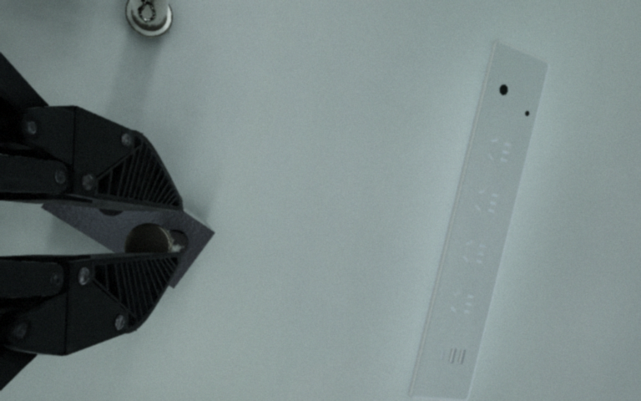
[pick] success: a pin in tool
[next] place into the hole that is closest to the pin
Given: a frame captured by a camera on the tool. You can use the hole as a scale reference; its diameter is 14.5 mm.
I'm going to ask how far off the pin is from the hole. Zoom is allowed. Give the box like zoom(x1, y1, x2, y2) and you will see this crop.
zoom(140, 200, 240, 300)
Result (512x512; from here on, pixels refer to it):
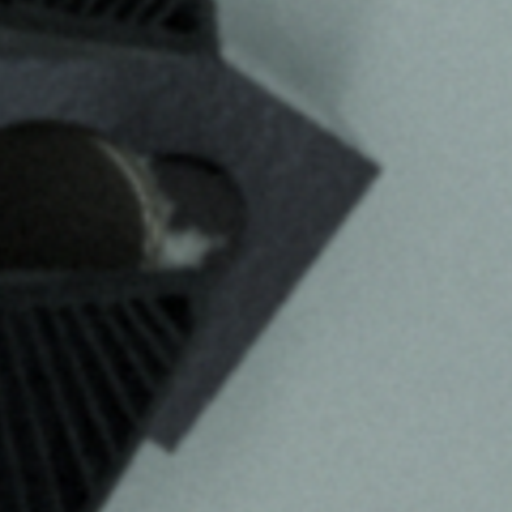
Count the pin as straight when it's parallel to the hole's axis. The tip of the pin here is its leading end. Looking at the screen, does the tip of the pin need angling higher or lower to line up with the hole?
Higher
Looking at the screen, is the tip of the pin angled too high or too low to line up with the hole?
Too low
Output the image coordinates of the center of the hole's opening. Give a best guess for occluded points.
[176, 221]
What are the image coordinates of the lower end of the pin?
[178, 229]
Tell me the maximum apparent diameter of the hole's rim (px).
144 px
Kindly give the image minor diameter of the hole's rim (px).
133 px
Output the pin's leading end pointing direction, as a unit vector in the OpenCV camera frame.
[-0.14, 0.09, 0.99]
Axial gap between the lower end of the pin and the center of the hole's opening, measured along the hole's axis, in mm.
Unclear from nearly end-on: roughly 0 to 23 mm. A side view would help.
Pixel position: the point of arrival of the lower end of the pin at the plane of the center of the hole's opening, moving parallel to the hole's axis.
[176, 220]
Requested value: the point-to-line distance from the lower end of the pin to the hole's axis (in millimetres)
0.0 mm
